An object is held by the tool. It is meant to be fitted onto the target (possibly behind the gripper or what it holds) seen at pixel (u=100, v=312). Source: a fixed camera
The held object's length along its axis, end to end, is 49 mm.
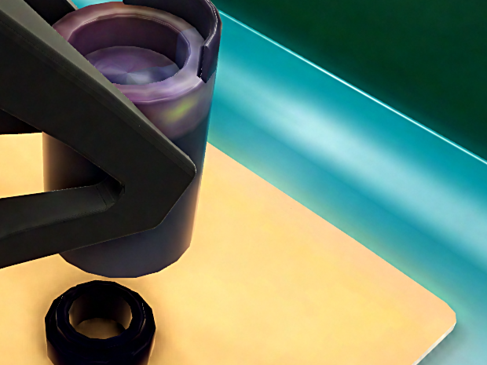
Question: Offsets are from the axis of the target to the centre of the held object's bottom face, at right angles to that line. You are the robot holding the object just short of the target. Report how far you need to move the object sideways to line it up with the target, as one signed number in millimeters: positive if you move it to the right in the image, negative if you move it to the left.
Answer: -3.5 mm

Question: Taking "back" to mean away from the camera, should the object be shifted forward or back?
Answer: forward

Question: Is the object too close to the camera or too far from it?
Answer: Too far

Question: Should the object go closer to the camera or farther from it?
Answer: Closer
